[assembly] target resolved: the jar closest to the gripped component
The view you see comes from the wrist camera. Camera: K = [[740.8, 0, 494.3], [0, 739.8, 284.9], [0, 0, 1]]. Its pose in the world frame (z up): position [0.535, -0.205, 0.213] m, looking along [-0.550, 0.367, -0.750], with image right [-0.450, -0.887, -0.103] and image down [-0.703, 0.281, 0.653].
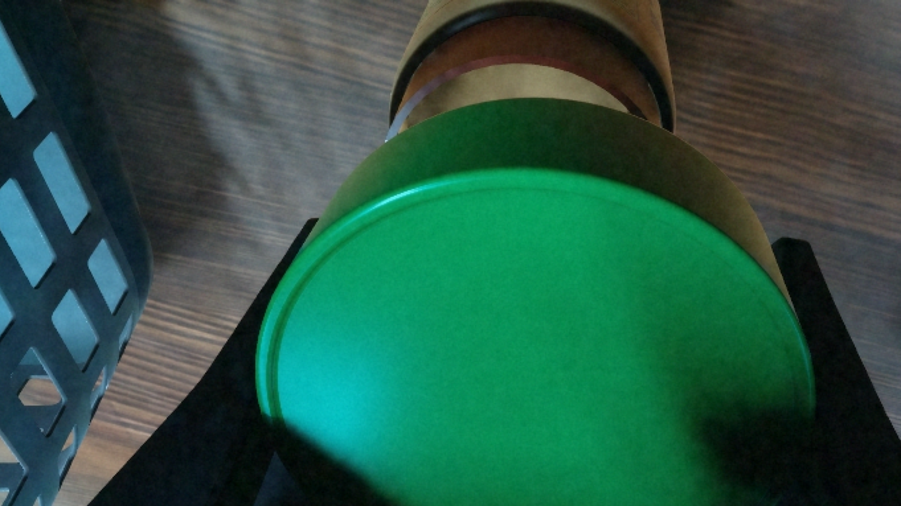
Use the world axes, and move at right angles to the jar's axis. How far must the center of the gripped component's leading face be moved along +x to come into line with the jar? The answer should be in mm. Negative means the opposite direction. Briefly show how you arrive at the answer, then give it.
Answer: Move right ≈ -5.0 mm, along [-0.51, -0.86, 0.00]
Move farther from the camera ≈ 13.4 mm, along [-0.86, 0.51, 0.00]
x: -5.0 × -0.51 + 13.4 × -0.86 = -9.0 mm
So: -9.0
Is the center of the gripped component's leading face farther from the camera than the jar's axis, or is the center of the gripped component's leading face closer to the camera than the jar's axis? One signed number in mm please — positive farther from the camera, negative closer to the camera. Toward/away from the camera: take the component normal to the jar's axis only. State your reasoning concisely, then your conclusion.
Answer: Leading end at [535, 325], jar at [520, 191]
Gap along the axis ≈ 53.1 mm
Pushed straight on, it lands at [552, 136]
Its miss has a component of 57.4 px closer to the camera
Scale that way ≈ 4.28 px/mm
Offset = 57.4 / 4.28 = 13.4 mm
So: -13.4
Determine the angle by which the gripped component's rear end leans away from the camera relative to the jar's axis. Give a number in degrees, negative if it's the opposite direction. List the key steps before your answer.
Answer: If it were straight, the gripped component would be seen about 44° from end-on
It's seen about 35° from end-on
Its rear end leans 44 - 35 = 9° closer to the camera, so its leading end points farther from the camera
So: -9
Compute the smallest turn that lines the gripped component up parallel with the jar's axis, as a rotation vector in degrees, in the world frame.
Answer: [-4, -8, 0]
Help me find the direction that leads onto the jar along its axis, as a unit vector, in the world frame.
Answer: [0.00, 0.00, -1.00]
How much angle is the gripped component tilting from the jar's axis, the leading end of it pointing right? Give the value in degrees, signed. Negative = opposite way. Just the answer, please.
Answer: 1
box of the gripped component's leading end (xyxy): [307, 97, 779, 490]
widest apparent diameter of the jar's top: 287 px
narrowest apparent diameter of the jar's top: 242 px
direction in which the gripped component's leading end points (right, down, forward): [0.11, -0.52, 0.85]
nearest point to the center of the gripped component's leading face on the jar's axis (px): [494, 384]
